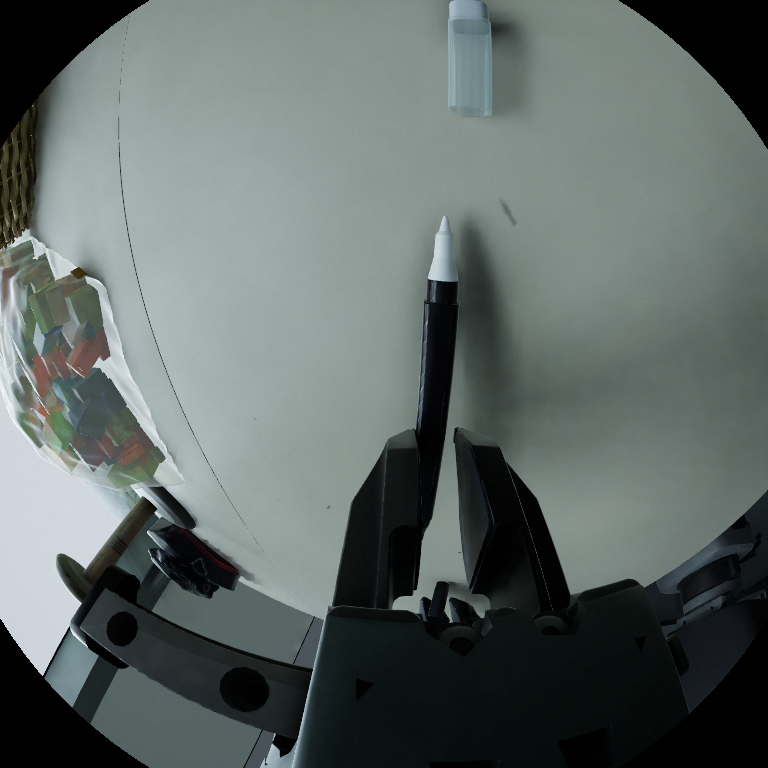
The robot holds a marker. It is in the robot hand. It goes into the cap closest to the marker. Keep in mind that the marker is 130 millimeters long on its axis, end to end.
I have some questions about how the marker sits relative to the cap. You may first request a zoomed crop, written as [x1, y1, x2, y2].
[280, 20, 600, 340]
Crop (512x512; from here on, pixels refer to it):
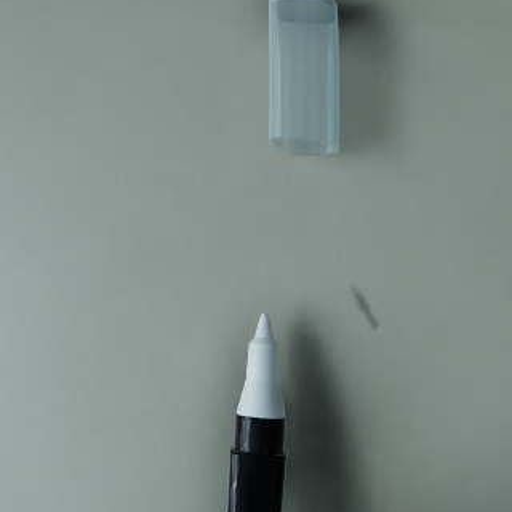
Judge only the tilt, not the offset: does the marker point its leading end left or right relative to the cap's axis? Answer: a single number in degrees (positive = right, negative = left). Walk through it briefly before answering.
Leading end at (264, 312)
30 mm back along its center line: (256, 487)
If it were straight, that would be at (252, 476)
The difference has a component of 5.9 px right
At about 5.58 px/mm, that's 5.9 / 5.58 = 1.1 mm
Its tail end leans asin(1.1 / 30) = 2° that way, so its leading end points left
=> -2
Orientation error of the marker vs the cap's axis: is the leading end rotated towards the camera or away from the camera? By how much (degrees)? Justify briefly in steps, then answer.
If it were straight, the marker would be seen about 96° from end-on
It's seen about 85° from end-on
Its tail end leans 96 - 85 = 11° towards the camera, so its leading end points away from the camera
=> Away, 11 deg
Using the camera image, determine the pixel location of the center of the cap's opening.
(304, 146)
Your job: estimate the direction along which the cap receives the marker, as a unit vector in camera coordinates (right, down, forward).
[0.00, -0.80, -0.61]
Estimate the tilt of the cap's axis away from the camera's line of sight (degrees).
76 deg
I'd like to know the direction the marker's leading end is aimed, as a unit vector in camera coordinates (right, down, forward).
[0.01, -0.90, -0.44]
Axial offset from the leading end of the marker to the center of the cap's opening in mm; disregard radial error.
28.7 mm
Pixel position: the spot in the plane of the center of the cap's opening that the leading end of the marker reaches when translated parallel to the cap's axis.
(271, 144)
